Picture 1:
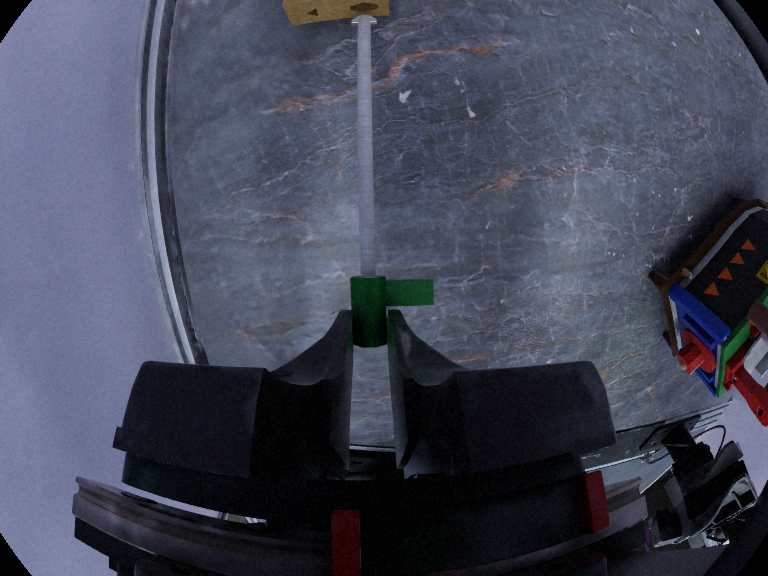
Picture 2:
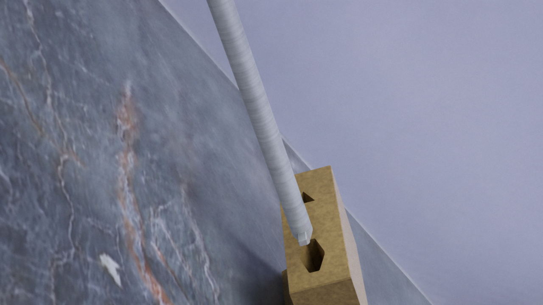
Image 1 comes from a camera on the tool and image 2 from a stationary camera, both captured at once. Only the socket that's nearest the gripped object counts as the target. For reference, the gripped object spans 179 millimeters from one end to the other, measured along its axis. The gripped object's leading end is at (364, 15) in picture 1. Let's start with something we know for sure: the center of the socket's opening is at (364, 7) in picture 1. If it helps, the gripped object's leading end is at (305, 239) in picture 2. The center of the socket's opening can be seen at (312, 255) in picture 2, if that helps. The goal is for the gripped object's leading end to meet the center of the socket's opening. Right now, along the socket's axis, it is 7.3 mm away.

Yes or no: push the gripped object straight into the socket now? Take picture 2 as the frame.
Yes. It's lined up and straight, so slide it straight in.
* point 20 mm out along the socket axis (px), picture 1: (364, 30)
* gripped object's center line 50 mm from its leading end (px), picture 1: (364, 84)
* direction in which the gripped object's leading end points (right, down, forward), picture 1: [-0.03, -0.99, -0.12]
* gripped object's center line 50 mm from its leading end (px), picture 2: (263, 120)
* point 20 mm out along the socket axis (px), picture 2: (296, 212)
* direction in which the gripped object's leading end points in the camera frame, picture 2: [0.27, 0.76, 0.58]
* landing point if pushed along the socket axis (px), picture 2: (311, 255)
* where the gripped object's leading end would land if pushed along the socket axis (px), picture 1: (364, 7)
